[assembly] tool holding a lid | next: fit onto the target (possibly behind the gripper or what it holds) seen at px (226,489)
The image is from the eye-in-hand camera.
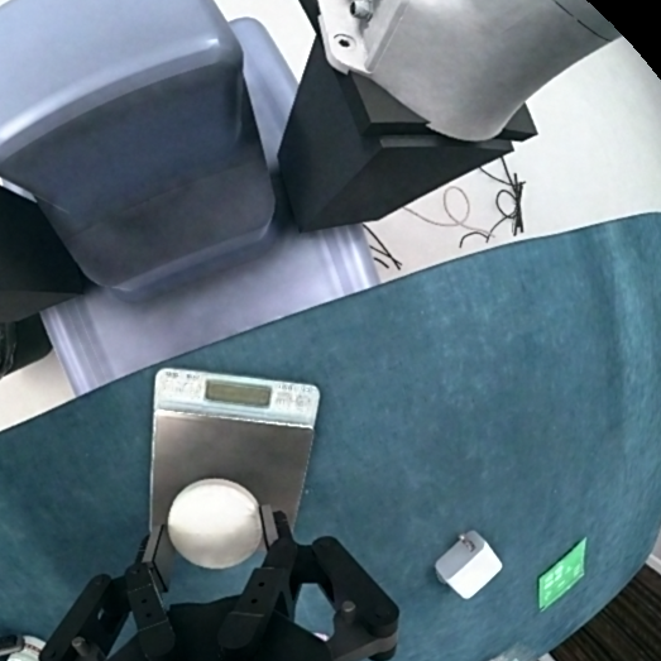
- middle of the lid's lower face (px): (215, 521)
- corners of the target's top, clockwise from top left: (154, 408), (315, 426), (288, 553), (150, 539)
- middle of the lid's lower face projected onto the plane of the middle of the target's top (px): (217, 497)
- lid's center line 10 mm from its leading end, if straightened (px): (215, 531)
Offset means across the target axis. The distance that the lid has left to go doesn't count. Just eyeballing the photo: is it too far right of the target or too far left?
It's too far left.
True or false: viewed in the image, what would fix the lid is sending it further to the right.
True
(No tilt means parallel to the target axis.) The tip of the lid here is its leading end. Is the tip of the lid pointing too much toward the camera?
No
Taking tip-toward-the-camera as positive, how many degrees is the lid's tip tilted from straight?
-9 degrees
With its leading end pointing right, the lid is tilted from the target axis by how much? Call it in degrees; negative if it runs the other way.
2
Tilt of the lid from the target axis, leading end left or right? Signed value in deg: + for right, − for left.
2
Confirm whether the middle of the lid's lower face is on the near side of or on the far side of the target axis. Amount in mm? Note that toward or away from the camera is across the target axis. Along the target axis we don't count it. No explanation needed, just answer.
far side, 6.7 mm
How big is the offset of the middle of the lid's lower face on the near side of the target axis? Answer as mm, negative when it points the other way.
-6.7
